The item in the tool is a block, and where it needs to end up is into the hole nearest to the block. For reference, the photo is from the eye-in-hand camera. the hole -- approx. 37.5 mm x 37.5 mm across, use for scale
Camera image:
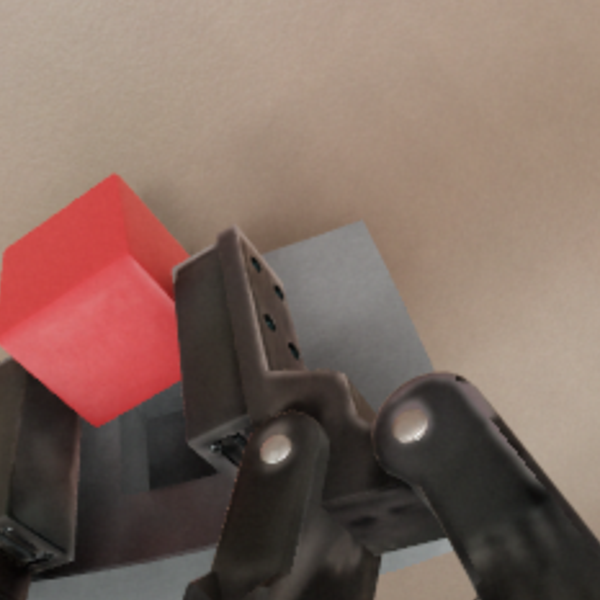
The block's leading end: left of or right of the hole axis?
Left

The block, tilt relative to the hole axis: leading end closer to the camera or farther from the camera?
Closer

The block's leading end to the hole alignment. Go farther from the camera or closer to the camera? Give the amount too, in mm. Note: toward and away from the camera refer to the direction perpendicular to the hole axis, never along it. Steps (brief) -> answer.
Leading end at x=150, y=345, hole at x=196, y=410
Gap along the axis ≈ 9.9 mm
Pushed straight in, it lands at x=163, y=370
Its miss has a component of 50.5 px farther from the camera
Scale that way ≈ 3.07 px/mm
Offset = 50.5 / 3.07 = 16.4 mm
=> Closer, 16.4 mm

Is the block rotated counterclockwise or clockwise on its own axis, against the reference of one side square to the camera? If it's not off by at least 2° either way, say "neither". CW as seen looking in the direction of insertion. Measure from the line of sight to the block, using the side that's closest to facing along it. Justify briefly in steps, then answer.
Across its leading end, its midline runs from x=92, y=380 to x=211, y=306
Square to the camera, that would run from x=98, y=396 to x=202, y=293
So it's rolled about 22° clockwise
=> Clockwise

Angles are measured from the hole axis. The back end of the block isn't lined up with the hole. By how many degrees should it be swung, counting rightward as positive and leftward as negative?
+15°

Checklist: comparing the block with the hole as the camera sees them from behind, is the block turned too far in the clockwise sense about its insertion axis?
No

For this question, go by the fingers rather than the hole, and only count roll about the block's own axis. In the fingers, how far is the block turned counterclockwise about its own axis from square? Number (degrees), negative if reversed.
6

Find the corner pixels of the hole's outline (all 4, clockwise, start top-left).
x=117, y=372, x=261, y=331, x=291, y=453, x=121, y=496

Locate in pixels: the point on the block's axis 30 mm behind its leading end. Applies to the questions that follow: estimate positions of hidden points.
x=70, y=264

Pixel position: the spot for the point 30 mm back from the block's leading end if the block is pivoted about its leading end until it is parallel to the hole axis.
x=104, y=253
